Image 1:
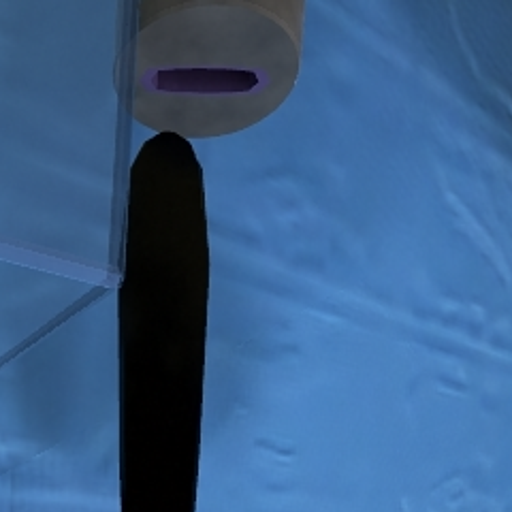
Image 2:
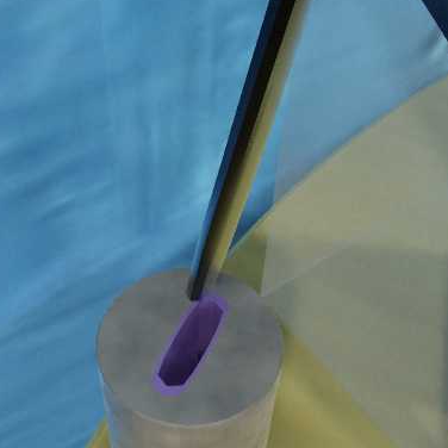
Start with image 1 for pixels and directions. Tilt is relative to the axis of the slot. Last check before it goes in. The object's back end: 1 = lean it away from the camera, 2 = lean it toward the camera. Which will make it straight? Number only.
1
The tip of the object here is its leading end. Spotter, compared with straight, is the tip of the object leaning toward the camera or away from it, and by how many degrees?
Away from the camera, 9°
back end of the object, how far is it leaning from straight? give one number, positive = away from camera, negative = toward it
-9°
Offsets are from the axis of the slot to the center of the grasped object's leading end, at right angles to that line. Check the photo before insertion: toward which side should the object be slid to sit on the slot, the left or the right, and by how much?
The right, 5.1 mm
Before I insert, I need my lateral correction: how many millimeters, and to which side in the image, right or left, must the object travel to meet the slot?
5.1 mm, right
